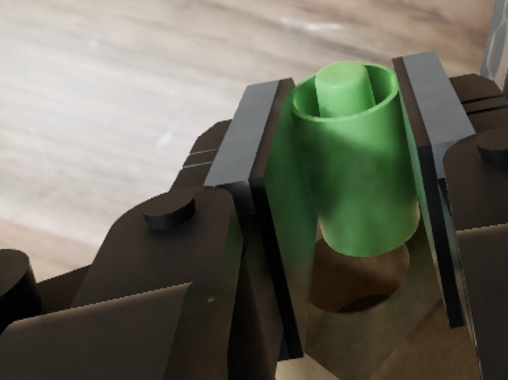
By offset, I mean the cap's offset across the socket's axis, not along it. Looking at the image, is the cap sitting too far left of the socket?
No

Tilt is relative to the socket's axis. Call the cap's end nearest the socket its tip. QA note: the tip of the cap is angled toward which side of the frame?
Left

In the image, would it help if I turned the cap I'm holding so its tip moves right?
Yes

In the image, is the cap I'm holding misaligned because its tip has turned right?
No

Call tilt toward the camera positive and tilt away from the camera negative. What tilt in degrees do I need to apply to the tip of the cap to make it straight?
-4°

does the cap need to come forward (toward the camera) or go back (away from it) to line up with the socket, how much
forward, 3.9 mm

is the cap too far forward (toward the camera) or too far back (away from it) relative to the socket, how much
too far back, 3.9 mm
